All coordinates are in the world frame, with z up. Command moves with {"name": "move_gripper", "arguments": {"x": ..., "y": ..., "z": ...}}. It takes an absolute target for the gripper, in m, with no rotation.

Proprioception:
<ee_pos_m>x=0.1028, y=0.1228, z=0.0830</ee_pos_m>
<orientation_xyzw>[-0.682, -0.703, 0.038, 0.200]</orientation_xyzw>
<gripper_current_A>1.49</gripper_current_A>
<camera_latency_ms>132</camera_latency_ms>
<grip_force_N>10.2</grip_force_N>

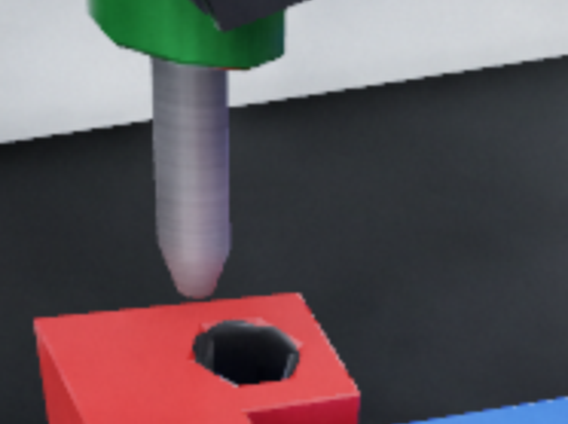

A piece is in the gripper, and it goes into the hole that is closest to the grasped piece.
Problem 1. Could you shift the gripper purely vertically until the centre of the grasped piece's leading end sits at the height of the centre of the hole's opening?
{"name": "move_gripper", "arguments": {"x": 0.1028, "y": 0.1228, "z": 0.0804}}
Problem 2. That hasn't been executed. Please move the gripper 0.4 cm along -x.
{"name": "move_gripper", "arguments": {"x": 0.0988, "y": 0.1228, "z": 0.0830}}
